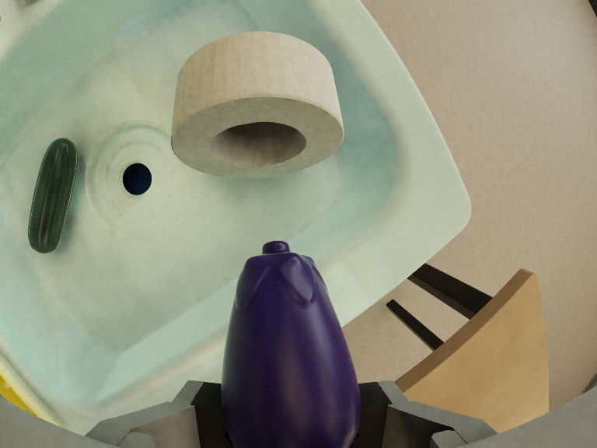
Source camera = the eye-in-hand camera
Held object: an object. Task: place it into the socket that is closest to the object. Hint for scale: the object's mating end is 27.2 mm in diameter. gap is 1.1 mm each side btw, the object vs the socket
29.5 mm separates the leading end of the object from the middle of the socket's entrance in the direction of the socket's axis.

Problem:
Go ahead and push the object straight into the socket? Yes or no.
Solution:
No. Tilt the object's back end 3 degrees farther from the camera, pivoting on its leading end. Move the object 3 mm left and 3 mm farther from the camera. Then guide it straight in.
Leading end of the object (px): (275, 241)
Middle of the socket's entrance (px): (258, 147)
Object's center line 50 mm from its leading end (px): (294, 424)
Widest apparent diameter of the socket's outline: 96 px
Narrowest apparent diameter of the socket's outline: 44 px
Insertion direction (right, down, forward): [-0.10, -0.97, 0.20]
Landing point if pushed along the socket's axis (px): (267, 142)
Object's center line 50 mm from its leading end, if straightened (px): (294, 420)
